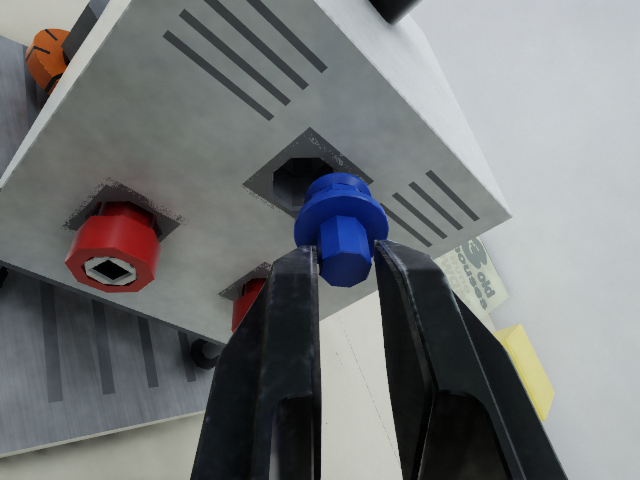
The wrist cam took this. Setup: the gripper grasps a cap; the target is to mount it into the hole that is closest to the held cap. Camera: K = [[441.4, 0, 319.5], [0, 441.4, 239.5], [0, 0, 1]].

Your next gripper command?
Swing the cap's rear end 9° farther from the camera, pivoting on its leading end. Move the cap 8.6 mm left and 3.6 mm farther from the camera. Then slide it straight in.
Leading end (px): [337, 197]
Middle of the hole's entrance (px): [304, 184]
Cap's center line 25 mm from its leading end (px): [344, 261]
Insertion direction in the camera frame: [-0.07, -0.76, 0.65]
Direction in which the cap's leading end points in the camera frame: [-0.04, -0.65, 0.76]
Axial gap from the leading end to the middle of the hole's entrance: 10.4 mm
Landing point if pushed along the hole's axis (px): [333, 171]
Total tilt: 9°
